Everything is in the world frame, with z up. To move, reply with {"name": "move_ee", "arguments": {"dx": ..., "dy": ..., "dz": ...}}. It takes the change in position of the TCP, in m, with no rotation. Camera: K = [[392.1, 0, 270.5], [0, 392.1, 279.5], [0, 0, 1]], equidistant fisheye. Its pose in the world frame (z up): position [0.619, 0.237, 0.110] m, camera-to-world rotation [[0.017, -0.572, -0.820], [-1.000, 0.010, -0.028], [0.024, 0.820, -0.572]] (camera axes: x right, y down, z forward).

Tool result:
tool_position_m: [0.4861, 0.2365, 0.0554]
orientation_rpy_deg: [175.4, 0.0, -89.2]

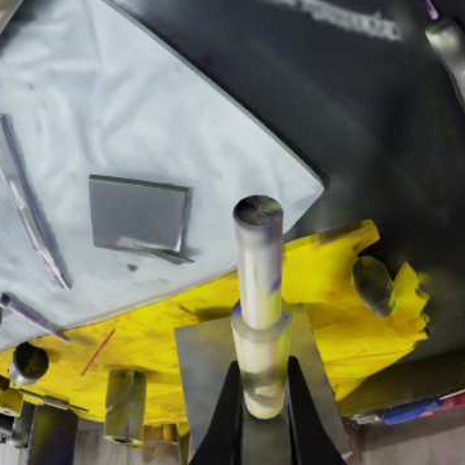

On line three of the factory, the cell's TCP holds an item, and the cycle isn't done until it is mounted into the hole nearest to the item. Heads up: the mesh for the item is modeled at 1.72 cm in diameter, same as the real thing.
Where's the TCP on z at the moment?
0.0554
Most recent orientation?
[175.4, 0.0, -89.2]
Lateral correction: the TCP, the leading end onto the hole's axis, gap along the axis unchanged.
{"name": "move_ee", "arguments": {"dx": 0.0000, "dy": -0.0002, "dz": -0.0002}}
